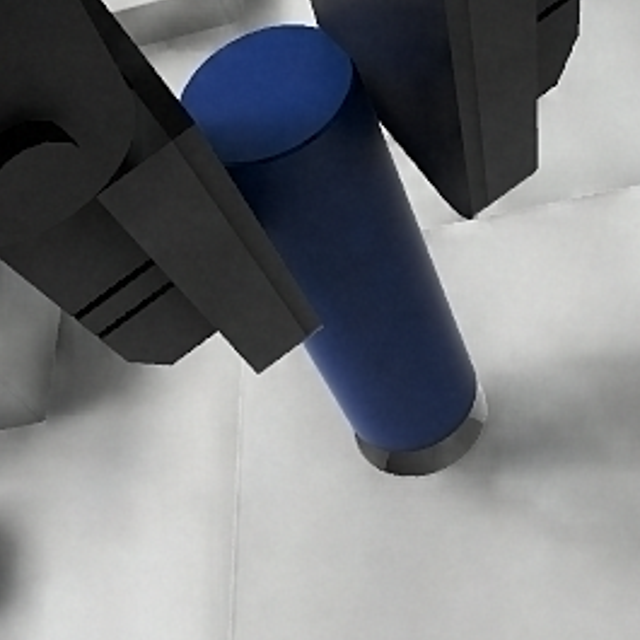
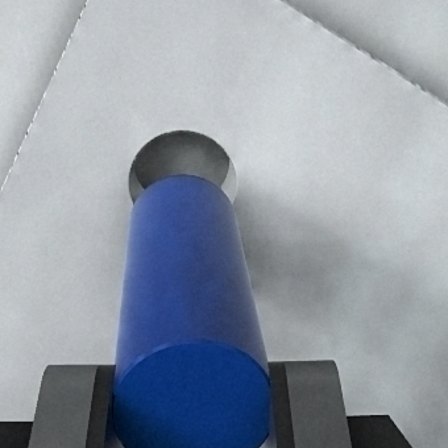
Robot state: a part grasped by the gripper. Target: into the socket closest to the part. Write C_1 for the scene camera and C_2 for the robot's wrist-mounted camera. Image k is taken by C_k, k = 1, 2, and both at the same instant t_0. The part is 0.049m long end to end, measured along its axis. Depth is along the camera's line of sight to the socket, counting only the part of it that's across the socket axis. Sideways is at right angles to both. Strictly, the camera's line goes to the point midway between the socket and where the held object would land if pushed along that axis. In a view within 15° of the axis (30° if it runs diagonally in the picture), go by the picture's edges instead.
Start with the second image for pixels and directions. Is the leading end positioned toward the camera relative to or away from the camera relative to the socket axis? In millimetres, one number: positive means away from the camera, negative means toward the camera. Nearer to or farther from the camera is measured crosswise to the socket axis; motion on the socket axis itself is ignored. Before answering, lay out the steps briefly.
The second image: leading end at (183, 225), socket at (183, 184)
The first image: leading end at (411, 395), socket at (419, 416)
Let g be the gap along the axis, d the offset away from the second image's camera, and s the offset to the right in the second image
s ≈ -0.4 mm
In the second image it looks 6.0 mm out along the axis: 0.31 g + 0.95 d = 6.0
In the first image it looks 2.7 mm out along the axis: 0.57 g - 0.8 d + 0.18 s = 2.7
Solving: g = 9.4 mm, d = 3.2 mm
Answer: 3.2

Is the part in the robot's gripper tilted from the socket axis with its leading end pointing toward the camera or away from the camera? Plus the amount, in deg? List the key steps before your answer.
Leading end at (183, 225)
30 mm back along its center line: (188, 319)
If it were straight, that would be at (189, 317)
The difference has a component of 2.2 px away from the camera
At about 7.6 px/mm, that's 2.2 / 7.6 = 0.3 mm
Its rear end leans asin(0.3 / 30) = 1° that way, so its leading end points toward the camera
Answer: 1 degree toward

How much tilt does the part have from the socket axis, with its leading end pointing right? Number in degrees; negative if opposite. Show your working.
Leading end at (183, 225)
30 mm back along its center line: (188, 319)
If it were straight, that would be at (189, 317)
The difference has a component of 0.7 px left
At about 8.57 px/mm, that's 0.7 / 8.57 = 0.1 mm
Its rear end leans asin(0.1 / 30) = 0° that way
Answer: 0
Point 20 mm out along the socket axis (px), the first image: (374, 326)
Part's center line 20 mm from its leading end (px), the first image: (363, 295)
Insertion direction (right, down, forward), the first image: [0.26, 0.50, 0.83]
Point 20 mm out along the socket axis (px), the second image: (186, 230)
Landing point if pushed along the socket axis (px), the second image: (181, 204)
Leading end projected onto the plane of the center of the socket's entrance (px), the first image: (430, 434)

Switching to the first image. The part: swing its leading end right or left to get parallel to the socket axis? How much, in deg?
0 degrees
